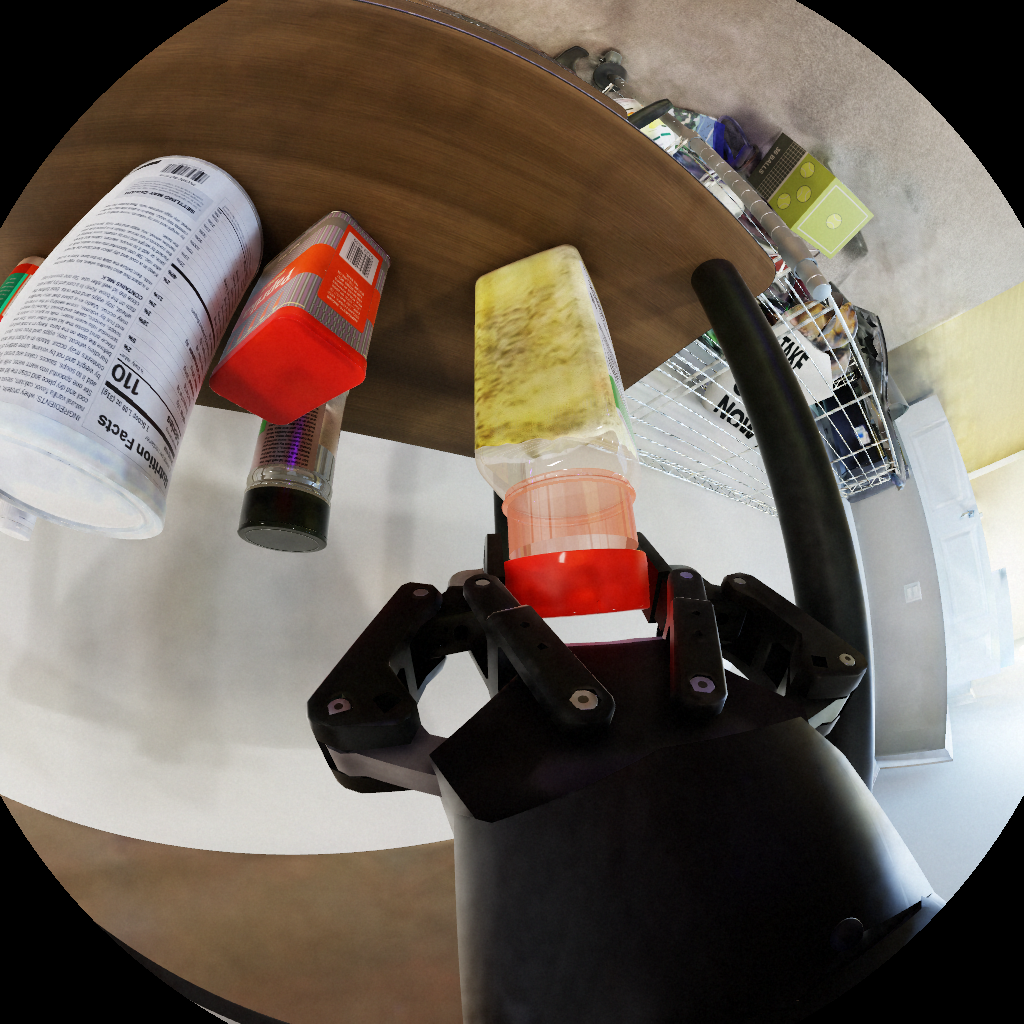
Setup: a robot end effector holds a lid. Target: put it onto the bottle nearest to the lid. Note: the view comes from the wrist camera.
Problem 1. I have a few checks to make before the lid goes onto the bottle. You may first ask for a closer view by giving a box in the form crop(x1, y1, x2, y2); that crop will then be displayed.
crop(410, 400, 690, 680)
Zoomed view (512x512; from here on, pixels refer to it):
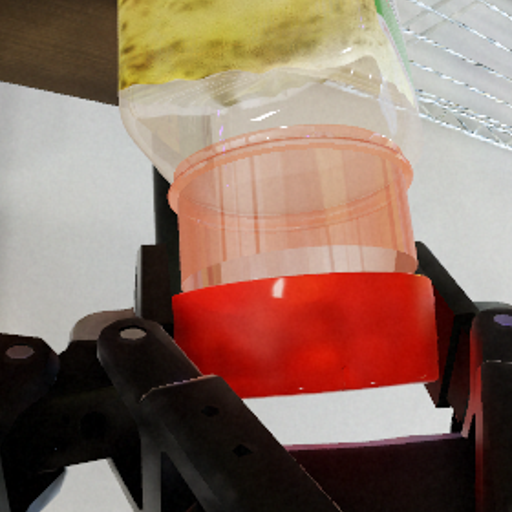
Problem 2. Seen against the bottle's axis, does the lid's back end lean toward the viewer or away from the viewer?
Away
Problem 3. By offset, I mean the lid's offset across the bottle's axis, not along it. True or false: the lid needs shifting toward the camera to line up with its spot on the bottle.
True
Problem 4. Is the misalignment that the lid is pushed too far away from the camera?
Yes
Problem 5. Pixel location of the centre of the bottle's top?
[291, 196]
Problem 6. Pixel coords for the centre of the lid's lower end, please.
[297, 295]
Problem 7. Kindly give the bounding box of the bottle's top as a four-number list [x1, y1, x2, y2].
[169, 144, 413, 234]
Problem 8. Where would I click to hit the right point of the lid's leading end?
[429, 283]
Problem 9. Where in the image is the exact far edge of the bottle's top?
[295, 233]
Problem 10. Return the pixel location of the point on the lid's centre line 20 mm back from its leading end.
[304, 393]
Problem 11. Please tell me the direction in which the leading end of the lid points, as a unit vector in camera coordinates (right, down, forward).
[-0.05, -0.96, 0.26]
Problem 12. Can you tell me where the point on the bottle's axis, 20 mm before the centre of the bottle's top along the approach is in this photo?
[300, 288]
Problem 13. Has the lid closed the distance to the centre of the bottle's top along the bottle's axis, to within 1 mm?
No
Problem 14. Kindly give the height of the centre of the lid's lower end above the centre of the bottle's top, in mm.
21.0 mm
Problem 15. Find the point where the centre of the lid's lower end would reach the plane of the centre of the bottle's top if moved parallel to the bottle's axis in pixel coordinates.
[288, 200]
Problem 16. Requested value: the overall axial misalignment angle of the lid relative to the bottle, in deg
5 deg
